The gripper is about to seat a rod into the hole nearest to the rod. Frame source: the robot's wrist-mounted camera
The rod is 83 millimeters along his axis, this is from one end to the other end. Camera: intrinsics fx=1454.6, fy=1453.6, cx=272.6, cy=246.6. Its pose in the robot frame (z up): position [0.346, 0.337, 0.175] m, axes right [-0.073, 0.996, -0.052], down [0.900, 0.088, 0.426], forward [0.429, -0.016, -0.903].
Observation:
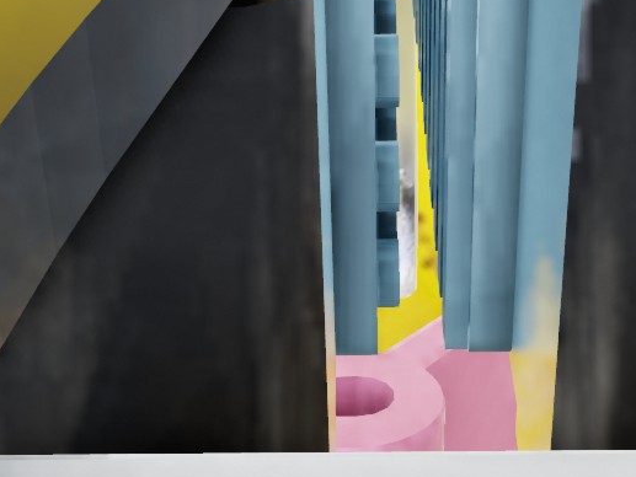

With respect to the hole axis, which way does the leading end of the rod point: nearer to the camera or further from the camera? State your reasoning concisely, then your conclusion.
If it were straight, the rod would be seen about 63° from end-on
It's seen about 56° from end-on
Its tail end leans 63 - 56 = 7° nearer to the camera, so its leading end points further from the camera
Answer: further
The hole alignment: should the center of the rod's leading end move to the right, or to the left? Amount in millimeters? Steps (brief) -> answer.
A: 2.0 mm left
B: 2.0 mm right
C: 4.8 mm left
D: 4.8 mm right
Leading end at (398, 290), hole at (348, 395)
Gap along the axis ≈ 13.5 mm
Pushed straight in, it lands at (396, 414)
Its miss has a component of 48.7 px to the right
Scale that way ≈ 10.16 px/mm
Offset = 48.7 / 10.16 = 4.8 mm
Answer: C
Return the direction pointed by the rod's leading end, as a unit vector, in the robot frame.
[0.99, 0.10, -0.13]
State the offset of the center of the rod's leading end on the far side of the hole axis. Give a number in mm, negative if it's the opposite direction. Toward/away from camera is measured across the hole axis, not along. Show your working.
Leading end at (398, 290), hole at (348, 395)
Gap along the axis ≈ 13.5 mm
Pushed straight in, it lands at (396, 414)
Its miss has a component of 17.7 px nearer to the camera
Scale that way ≈ 5.31 px/mm
Offset = 17.7 / 5.31 = 3.3 mm
Answer: -3.3
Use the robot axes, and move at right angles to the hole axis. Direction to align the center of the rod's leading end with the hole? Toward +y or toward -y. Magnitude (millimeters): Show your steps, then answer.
Move to the right ≈ -4.8 mm, along [-0.10, 0.99, 0.01]
Move further from the camera ≈ 3.3 mm, along [0.00, 0.01, -1.00]
y: -4.8 × 0.99 + 3.3 × 0.01 = -4.7 mm
Answer: -y, 4.7 mm
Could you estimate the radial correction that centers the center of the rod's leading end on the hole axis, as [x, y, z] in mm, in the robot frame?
[0.5, -4.7, -3.4]
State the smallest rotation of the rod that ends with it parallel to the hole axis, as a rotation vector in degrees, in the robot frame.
[1, -7, 0]
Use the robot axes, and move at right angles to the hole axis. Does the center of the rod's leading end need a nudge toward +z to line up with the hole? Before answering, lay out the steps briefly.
Move to the right ≈ -4.8 mm, along [-0.10, 0.99, 0.01]
Move further from the camera ≈ 3.3 mm, along [0.00, 0.01, -1.00]
z: -4.8 × 0.01 + 3.3 × -1.0 = -3.3 mm
Answer: no
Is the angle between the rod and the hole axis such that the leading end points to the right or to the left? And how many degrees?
0°
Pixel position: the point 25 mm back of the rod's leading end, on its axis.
(401, 45)
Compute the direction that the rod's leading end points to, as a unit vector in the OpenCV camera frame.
[0.04, 0.84, 0.54]
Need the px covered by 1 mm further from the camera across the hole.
5.2
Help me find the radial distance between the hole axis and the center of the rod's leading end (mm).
5.8 mm
